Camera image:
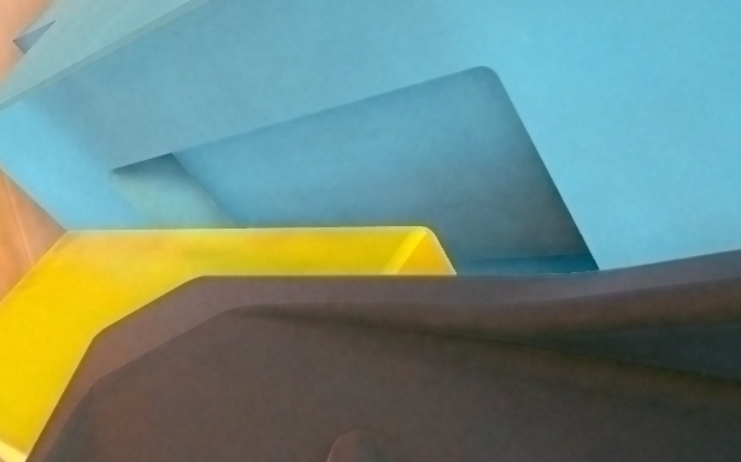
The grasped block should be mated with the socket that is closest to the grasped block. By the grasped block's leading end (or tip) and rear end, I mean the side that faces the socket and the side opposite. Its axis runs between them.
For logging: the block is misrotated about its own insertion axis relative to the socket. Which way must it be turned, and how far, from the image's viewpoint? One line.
counterclockwise 2 degrees
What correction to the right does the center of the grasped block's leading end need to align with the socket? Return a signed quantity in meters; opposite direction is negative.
-0.0006
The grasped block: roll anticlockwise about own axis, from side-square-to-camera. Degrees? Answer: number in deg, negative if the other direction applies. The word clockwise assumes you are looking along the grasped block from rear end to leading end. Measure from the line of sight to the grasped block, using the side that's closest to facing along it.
-33
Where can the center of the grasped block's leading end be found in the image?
(273, 320)
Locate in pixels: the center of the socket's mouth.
(321, 237)
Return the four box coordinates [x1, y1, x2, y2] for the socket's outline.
[100, 62, 630, 329]
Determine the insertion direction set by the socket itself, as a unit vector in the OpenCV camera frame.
[0.49, -0.80, 0.33]
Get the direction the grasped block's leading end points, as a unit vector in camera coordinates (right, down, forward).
[0.56, -0.76, 0.33]
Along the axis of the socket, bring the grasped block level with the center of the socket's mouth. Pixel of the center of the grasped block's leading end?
(326, 238)
